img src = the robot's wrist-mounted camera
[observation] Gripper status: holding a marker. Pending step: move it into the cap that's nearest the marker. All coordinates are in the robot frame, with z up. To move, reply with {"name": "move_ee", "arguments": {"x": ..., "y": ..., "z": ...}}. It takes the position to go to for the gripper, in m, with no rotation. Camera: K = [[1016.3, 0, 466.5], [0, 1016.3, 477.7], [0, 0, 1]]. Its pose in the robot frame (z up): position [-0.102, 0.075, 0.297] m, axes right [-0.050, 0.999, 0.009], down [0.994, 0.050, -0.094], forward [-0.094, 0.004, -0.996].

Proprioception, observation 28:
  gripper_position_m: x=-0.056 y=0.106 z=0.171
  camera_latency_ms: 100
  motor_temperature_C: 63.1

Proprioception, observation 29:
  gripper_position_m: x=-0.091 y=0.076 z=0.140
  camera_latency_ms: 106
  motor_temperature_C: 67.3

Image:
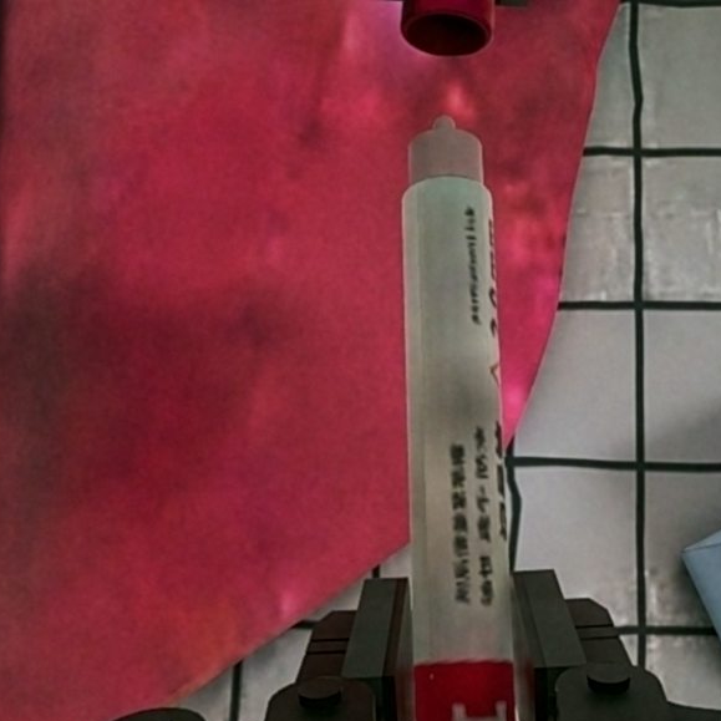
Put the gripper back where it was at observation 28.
{"name": "move_ee", "arguments": {"x": -0.056, "y": 0.106, "z": 0.171}}
